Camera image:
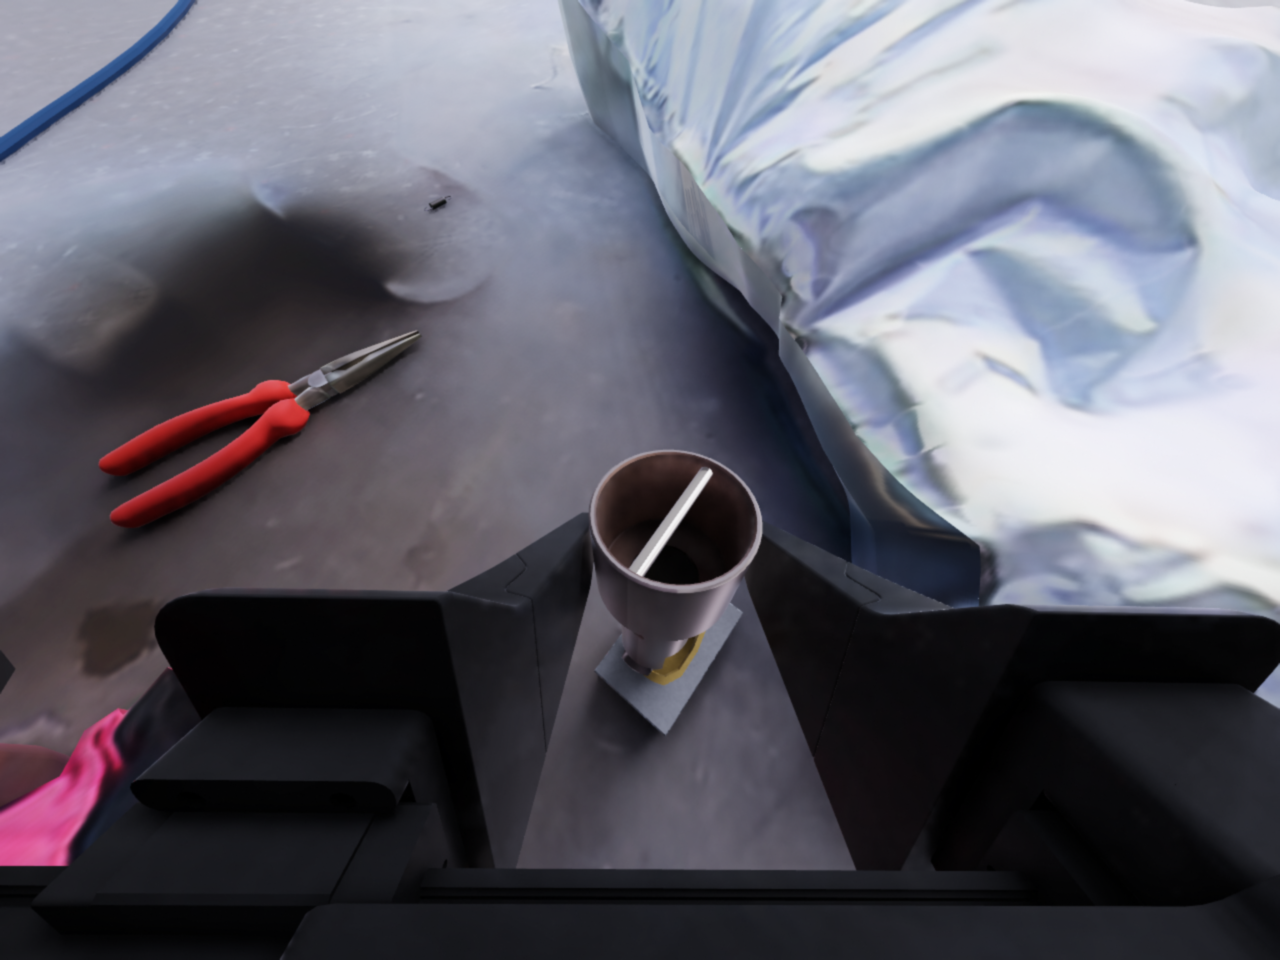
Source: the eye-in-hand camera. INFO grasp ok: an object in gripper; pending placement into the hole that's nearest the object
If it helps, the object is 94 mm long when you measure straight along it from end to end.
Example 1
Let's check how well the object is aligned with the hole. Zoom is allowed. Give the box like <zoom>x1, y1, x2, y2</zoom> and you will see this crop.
<zoom>420, 450, 860, 890</zoom>
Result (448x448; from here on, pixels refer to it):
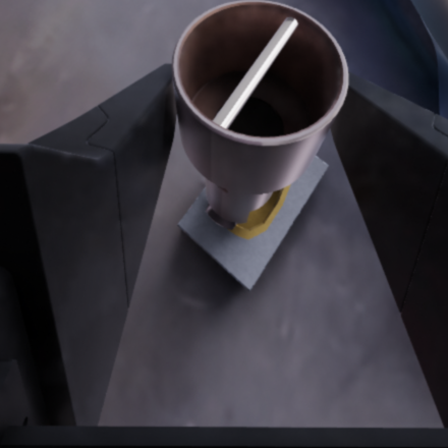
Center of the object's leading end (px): (237, 188)
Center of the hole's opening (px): (255, 186)
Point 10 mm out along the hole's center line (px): (256, 185)
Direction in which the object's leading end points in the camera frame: [-0.03, 0.65, 0.76]
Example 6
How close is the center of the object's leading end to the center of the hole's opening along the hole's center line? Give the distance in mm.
Can't tell exactly from nearly end-on: about 0 to 12 mm. A side view would help.
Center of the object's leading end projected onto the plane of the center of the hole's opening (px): (237, 188)
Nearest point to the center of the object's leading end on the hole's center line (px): (255, 186)
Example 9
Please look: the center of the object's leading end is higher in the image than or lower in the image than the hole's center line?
Lower
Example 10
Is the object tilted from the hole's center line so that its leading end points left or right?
Left
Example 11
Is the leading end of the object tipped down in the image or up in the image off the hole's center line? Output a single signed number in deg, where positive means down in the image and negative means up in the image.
16
